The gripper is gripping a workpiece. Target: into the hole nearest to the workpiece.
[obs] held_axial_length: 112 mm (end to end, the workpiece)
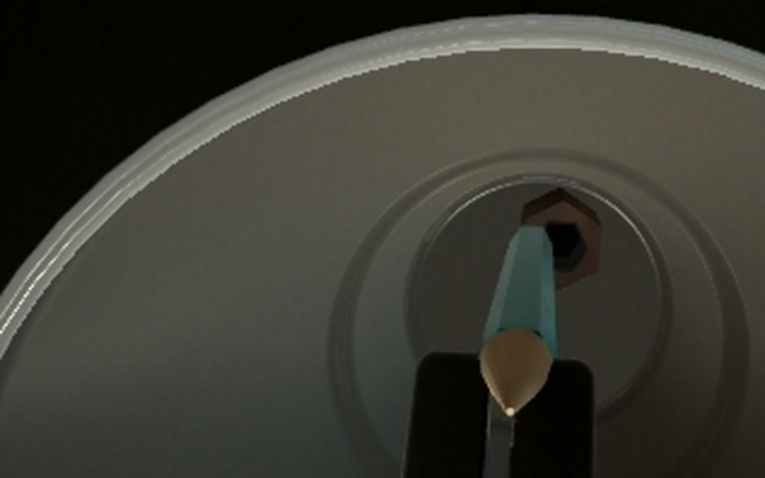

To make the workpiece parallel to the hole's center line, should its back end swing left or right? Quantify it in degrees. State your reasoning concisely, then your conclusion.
Leading end at [531, 244]
50 mm back along its center line: [529, 299]
If it were straight, that would be at [529, 290]
The difference has a component of 0.4 px left
At about 7.91 px/mm, that's 0.4 / 7.91 = 0.1 mm
Its back end leans asin(0.1 / 50) = 0° that way
Answer: 0°
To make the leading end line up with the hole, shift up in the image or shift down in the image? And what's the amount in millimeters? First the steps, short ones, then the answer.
Leading end at [531, 244], hole at [560, 246]
Gap along the axis ≈ 26.0 mm
Pushed straight in, it lands at [531, 228]
Its miss has a component of 18.0 px up in the image
Scale that way ≈ 5.25 px/mm
Offset = 18.0 / 5.25 = 3.4 mm
Answer: down, 3.4 mm
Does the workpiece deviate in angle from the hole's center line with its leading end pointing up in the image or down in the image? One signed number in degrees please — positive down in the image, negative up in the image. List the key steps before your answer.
Leading end at [531, 244]
50 mm back along its center line: [529, 299]
If it were straight, that would be at [529, 290]
The difference has a component of 9.5 px down in the image
At about 7.81 px/mm, that's 9.5 / 7.81 = 1.2 mm
Its back end leans asin(1.2 / 50) = 1° that way, so its leading end points up in the image
Answer: -1
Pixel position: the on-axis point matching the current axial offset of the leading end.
[563, 264]
